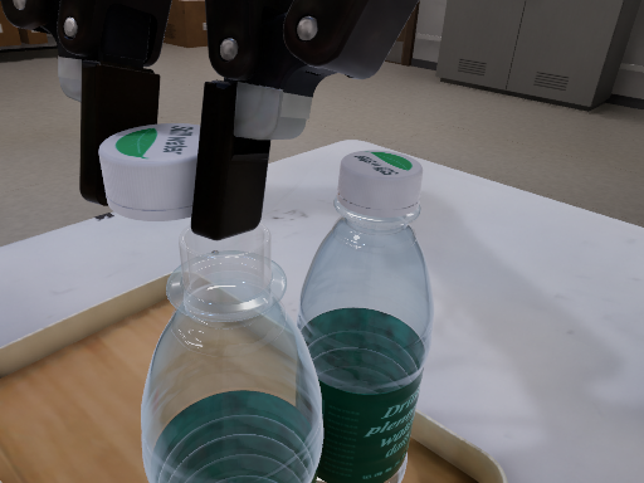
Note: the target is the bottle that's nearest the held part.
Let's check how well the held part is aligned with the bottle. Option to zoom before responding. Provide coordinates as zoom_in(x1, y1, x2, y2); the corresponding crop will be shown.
zoom_in(30, 40, 360, 370)
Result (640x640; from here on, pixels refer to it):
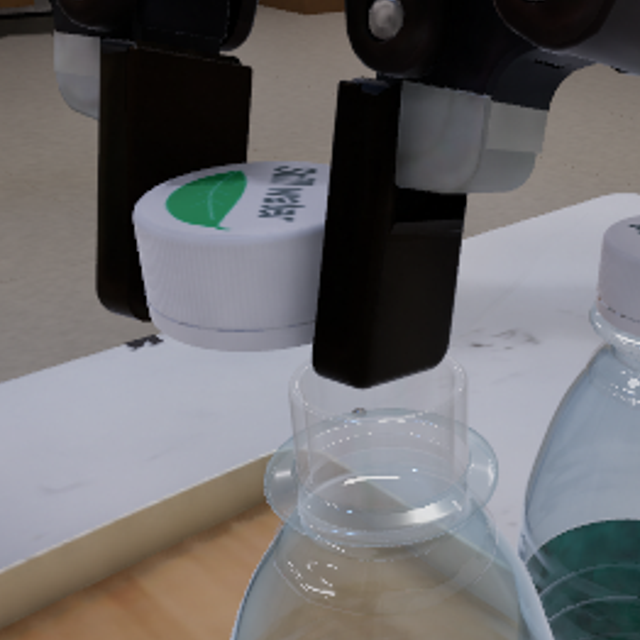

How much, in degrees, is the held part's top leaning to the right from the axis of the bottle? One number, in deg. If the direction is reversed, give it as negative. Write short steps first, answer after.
Leading end at [273, 298]
10 mm back along its center line: [263, 232]
If it were straight, that would be at [266, 231]
The difference has a component of 3.3 px to the left
At about 7.59 px/mm, that's 3.3 / 7.59 = 0.4 mm
Its top leans asin(0.4 / 10) = 2° that way, so its leading end points to the right
So: -2

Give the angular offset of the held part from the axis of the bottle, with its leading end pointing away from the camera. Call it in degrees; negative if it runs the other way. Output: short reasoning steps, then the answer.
Leading end at [273, 298]
10 mm back along its center line: [263, 232]
If it were straight, that would be at [266, 231]
The difference has a component of 0.4 px nearer to the camera
At about 2.52 px/mm, that's 0.4 / 2.52 = 0.2 mm
Its top leans asin(0.2 / 10) = 1° that way, so its leading end points further from the camera
So: 1

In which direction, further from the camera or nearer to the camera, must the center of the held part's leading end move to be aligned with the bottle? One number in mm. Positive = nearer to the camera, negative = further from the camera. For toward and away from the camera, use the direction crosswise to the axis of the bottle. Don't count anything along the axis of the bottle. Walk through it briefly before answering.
Leading end at [273, 298], bottle at [379, 377]
Gap along the axis ≈ 9.6 mm
Pushed straight on, it lands at [280, 358]
Its miss has a component of 25.7 px further from the camera
Scale that way ≈ 3.19 px/mm
Offset = 25.7 / 3.19 = 8.1 mm
So: 8.1

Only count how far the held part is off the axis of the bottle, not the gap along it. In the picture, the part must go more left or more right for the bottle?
More right

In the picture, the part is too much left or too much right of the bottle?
Too much left

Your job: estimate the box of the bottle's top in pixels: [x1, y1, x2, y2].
[287, 338, 468, 423]

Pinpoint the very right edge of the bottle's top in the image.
[467, 371]

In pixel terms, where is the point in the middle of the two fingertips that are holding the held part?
[273, 341]

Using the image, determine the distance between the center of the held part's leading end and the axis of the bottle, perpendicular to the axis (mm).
15.9 mm
